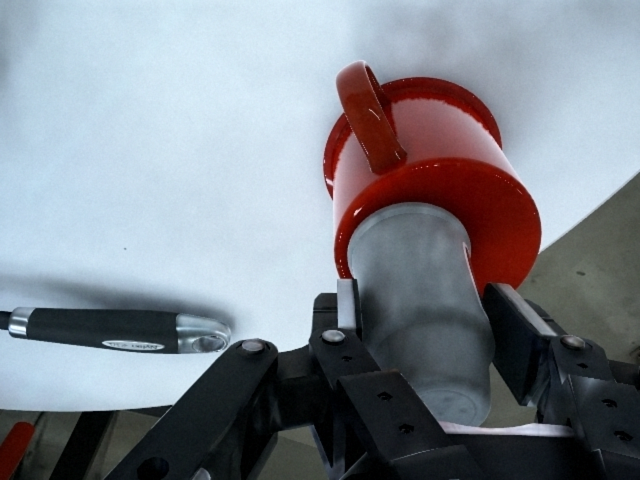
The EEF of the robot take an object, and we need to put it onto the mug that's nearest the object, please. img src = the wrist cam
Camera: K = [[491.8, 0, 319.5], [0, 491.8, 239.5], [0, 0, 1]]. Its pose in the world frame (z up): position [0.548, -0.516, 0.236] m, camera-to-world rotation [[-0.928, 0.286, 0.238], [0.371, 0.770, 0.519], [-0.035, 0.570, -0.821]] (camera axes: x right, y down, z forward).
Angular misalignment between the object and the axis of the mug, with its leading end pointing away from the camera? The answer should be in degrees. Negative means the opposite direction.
-1

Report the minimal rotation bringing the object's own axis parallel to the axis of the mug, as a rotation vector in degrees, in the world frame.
[1, 0, 0]

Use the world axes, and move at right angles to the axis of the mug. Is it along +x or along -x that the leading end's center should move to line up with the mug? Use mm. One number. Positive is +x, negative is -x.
-9

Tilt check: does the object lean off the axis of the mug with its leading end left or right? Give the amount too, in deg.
0°

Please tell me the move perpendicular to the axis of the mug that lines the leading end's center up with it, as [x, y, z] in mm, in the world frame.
[-9.3, 6.9, 0.0]

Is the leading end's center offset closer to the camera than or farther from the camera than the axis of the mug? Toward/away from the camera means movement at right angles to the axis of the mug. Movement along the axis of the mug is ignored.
Closer

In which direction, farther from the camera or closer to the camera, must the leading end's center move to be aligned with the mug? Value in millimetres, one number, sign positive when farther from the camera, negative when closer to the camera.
6

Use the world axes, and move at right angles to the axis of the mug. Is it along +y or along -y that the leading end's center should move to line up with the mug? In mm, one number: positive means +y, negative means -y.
7

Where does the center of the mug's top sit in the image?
(435, 256)

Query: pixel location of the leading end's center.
(407, 251)

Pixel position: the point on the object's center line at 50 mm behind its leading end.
(426, 352)

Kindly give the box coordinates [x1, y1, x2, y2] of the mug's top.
[336, 165, 540, 327]

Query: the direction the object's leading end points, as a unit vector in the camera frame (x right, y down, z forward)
[0.03, -0.58, 0.81]

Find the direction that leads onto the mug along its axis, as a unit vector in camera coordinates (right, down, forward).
[0.03, -0.57, 0.82]

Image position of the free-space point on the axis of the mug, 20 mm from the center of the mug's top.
(444, 290)

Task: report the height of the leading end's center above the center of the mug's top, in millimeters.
1 mm

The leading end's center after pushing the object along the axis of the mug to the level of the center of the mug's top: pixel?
(407, 249)
